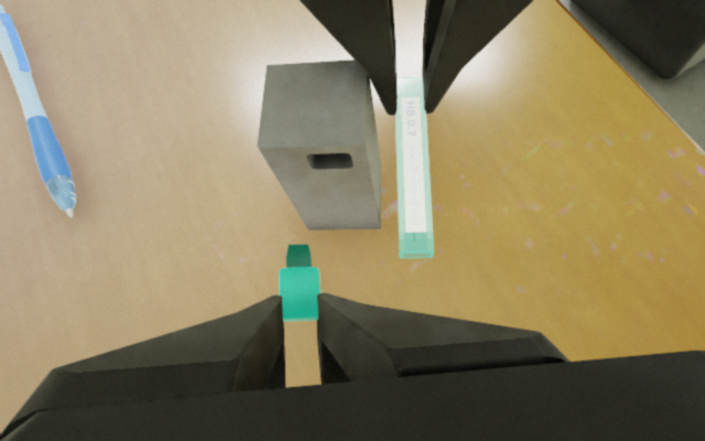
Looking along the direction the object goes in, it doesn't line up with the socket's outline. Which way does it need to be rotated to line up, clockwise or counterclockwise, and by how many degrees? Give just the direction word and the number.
counterclockwise 13

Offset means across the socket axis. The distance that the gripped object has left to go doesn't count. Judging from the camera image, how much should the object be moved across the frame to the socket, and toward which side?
7.3 mm toward the right

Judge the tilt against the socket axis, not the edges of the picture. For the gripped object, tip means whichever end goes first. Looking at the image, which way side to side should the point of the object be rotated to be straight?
Right

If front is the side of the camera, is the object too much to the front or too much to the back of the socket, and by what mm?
Too much to the front, 2.6 mm.
